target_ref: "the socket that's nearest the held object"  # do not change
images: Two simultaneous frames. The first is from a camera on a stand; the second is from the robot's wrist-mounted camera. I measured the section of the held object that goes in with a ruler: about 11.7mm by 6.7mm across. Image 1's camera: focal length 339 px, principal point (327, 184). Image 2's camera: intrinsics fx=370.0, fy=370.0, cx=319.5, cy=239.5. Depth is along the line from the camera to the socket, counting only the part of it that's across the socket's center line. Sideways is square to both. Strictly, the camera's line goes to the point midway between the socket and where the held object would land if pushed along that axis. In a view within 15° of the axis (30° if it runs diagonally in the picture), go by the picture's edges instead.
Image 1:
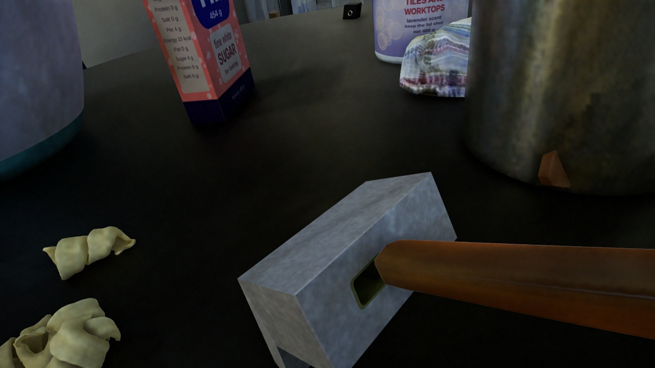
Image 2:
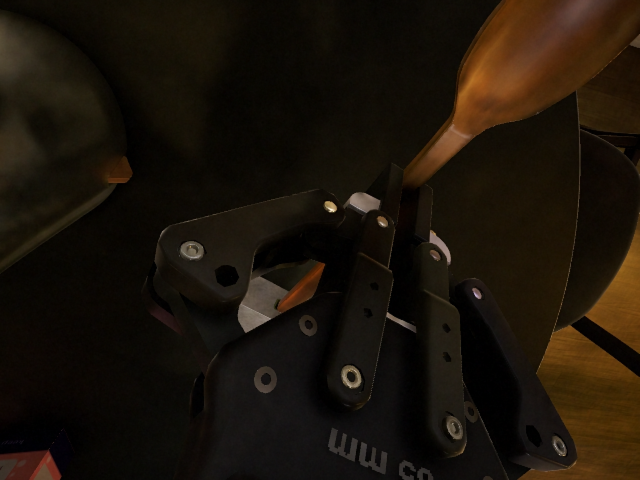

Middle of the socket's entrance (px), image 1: (371, 280)
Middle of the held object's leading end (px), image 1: (383, 260)
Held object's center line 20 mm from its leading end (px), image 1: (452, 269)
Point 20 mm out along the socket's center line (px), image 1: (433, 291)
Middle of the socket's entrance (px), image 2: (284, 307)
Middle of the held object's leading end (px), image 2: (283, 310)
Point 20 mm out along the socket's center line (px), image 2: (297, 295)
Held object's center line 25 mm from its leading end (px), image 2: (299, 292)
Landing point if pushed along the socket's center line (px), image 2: (279, 313)
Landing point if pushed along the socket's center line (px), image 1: (367, 258)
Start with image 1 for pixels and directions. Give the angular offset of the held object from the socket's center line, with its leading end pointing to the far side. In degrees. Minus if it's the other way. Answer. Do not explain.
-1
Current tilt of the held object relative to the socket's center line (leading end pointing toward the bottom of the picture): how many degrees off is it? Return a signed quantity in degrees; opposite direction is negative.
-1
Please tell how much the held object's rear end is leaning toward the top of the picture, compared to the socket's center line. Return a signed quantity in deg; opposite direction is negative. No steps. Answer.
-1
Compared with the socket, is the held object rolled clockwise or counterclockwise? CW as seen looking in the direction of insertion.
Counterclockwise
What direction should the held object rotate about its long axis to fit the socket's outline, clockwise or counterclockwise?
Clockwise
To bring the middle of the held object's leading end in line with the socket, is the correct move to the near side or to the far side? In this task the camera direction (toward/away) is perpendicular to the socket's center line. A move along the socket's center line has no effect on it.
Far side
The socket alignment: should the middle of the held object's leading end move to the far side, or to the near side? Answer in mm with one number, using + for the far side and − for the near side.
+2.5
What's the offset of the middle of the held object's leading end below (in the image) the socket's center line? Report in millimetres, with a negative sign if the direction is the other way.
-5.6
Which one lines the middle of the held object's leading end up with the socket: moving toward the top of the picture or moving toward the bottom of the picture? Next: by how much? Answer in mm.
5.6 mm down
